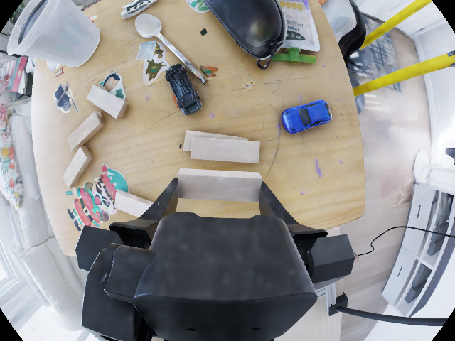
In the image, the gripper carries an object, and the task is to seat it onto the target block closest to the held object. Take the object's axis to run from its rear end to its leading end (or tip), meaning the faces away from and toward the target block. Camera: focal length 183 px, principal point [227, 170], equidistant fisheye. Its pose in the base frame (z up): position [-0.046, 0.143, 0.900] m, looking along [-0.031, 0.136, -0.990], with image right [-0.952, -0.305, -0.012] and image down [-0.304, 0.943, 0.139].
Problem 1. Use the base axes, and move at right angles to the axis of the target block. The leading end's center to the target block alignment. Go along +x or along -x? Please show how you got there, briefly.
Move right ≈ 5.3 mm, along [-0.95, -0.31, 0.00]
Move toward the bottom of the picture ≈ -30.1 mm, along [-0.31, 0.95, 0.00]
x: 5.3 × -0.95 + -30.1 × -0.31 = 4.3 mm
Answer: +x
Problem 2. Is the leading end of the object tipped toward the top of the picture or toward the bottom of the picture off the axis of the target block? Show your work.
Leading end at [219, 182]
10 mm back along its center line: [219, 186]
If it were straight, that would be at [218, 184]
The difference has a component of 2.8 px toward the bottom of the picture
At about 1.06 px/mm, that's 2.8 / 1.06 = 2.6 mm
Its rear end leans asin(2.6 / 10) = 15° that way, so its leading end points toward the top of the picture
Answer: Up
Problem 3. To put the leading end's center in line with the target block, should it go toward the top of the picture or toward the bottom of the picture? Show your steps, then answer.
Leading end at [219, 182], target block at [225, 150]
Gap along the axis ≈ 26.8 mm
Pushed straight on, it lands at [220, 177]
Its miss has a component of 27.2 px toward the bottom of the picture
Scale that way ≈ 0.9 px/mm
Offset = 27.2 / 0.9 = 30.2 mm
Answer: Up
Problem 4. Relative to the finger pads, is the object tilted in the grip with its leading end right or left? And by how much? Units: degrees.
0°
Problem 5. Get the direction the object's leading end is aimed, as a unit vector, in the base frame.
[0.14, -0.23, -0.96]
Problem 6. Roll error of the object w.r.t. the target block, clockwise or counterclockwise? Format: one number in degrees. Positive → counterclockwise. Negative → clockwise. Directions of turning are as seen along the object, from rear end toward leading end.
0
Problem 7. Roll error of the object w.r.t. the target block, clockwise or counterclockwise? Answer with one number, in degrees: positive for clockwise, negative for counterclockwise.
0
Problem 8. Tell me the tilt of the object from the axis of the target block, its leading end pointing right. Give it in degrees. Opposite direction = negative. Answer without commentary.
-4
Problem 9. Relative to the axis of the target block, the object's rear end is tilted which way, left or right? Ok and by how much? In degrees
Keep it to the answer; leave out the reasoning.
Right, 4°
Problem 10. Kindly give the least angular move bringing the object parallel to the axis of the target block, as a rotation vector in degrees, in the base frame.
[13, 8, 0]
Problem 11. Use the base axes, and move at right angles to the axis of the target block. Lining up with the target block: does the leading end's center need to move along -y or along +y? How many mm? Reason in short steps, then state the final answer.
Move right ≈ 5.3 mm, along [-0.95, -0.31, 0.00]
Move toward the bottom of the picture ≈ -30.1 mm, along [-0.31, 0.95, 0.00]
y: 5.3 × -0.31 + -30.1 × 0.95 = -30.2 mm
Answer: -y, 30.2 mm
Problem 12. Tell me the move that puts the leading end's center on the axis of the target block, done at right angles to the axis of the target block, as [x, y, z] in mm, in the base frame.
[4.2, -30.3, 0.0]
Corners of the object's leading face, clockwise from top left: [180, 167], [259, 172], [255, 194], [181, 191]
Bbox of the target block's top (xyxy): [190, 136, 260, 164]
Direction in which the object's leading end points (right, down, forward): [-0.05, -0.39, 0.92]
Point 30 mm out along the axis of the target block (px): [224, 150]
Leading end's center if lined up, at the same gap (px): [224, 150]
